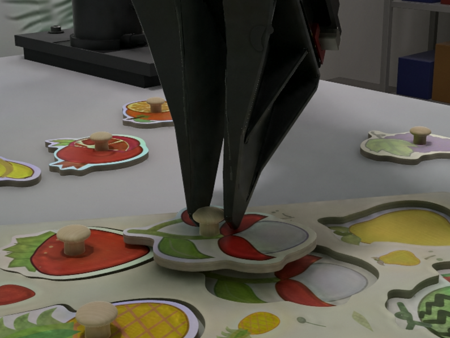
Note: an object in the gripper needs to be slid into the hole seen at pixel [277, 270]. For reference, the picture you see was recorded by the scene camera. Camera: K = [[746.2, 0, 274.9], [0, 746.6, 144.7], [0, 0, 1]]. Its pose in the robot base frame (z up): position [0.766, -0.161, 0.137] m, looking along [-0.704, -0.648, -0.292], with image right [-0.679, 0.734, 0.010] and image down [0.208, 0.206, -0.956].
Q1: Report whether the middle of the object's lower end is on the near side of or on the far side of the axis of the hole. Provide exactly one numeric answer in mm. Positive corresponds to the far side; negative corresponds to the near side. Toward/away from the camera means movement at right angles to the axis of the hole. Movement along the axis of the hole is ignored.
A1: 17
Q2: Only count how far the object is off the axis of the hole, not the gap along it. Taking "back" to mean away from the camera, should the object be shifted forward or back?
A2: forward
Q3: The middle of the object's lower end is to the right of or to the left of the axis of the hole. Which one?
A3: left
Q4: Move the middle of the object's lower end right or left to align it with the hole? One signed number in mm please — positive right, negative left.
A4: 22
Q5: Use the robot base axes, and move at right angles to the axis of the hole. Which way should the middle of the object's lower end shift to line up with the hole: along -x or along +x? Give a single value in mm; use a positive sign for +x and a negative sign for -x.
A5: -4
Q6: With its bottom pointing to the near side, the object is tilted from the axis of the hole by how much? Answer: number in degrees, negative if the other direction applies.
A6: 0
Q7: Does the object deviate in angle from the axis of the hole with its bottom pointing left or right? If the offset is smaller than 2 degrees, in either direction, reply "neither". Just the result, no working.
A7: neither
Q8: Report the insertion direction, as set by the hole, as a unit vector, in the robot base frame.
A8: [0.00, 0.00, -1.00]
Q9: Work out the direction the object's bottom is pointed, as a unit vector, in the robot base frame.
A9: [-0.01, 0.01, -1.00]
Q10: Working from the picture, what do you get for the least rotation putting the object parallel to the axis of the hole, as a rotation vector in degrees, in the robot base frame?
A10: [0, -1, 0]
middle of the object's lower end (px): (220, 242)
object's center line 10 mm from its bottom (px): (219, 219)
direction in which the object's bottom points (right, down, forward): [0.00, 0.95, 0.30]
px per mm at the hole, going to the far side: 1.2
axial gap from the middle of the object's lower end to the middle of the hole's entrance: 4 mm
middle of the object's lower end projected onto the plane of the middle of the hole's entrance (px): (220, 252)
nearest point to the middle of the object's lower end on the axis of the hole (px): (277, 260)
